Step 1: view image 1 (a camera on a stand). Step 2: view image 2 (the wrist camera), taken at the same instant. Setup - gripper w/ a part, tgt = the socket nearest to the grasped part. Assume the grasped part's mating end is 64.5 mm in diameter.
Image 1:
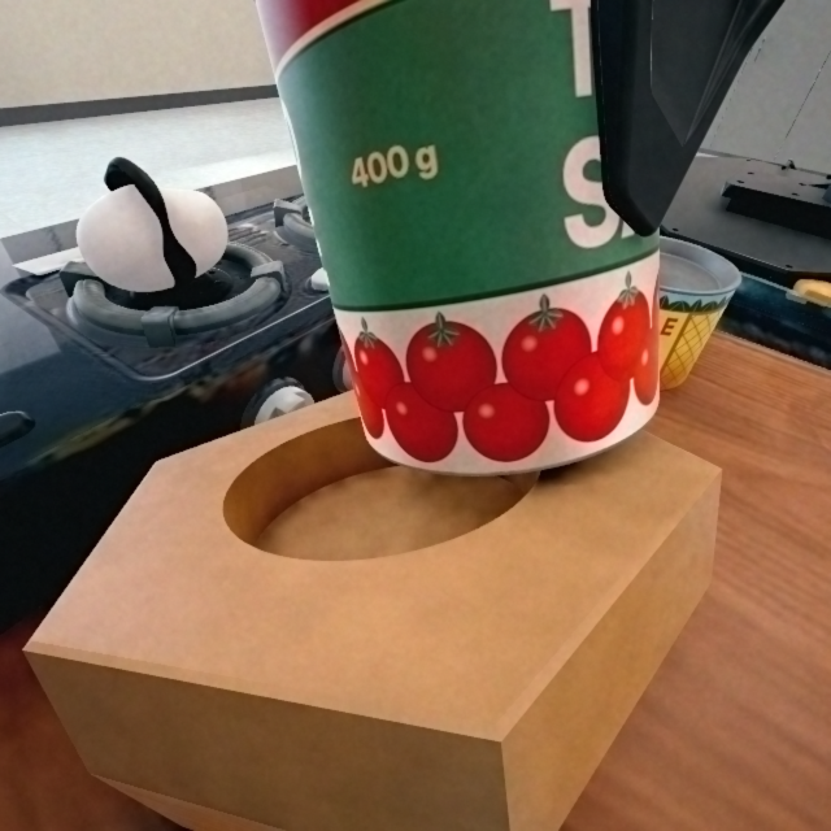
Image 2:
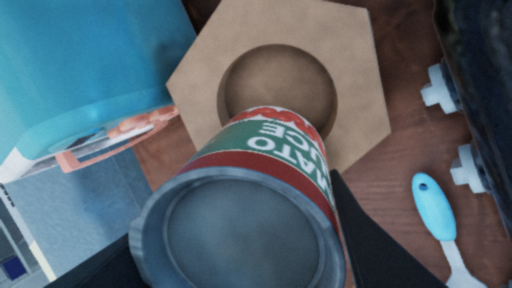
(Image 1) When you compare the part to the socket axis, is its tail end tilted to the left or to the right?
Left
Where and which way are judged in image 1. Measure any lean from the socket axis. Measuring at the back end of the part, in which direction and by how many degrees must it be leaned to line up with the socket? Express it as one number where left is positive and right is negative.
-3°
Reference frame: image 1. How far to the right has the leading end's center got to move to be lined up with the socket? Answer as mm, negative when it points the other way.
-28
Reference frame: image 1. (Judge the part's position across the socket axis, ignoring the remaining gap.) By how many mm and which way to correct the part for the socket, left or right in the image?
28 mm left
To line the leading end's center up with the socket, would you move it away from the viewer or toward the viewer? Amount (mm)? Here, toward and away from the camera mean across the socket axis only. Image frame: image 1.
Toward, 10 mm
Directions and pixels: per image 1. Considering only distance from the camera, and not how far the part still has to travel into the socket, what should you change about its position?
Move it closer to the camera
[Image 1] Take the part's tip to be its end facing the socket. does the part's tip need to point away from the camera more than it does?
no
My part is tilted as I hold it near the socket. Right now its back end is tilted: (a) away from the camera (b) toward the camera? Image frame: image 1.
b
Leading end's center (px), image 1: (502, 404)
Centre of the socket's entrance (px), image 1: (383, 462)
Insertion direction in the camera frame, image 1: [0.13, 0.93, 0.34]
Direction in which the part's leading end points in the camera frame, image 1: [0.19, 0.91, 0.37]
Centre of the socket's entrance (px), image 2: (275, 108)
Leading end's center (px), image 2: (268, 160)
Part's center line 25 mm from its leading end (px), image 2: (262, 180)
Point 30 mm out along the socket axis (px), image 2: (268, 126)
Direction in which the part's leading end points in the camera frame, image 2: [0.17, -0.34, 0.93]
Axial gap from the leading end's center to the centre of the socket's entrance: 6 mm
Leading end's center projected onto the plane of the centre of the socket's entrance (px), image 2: (270, 155)
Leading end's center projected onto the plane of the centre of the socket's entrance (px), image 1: (504, 430)
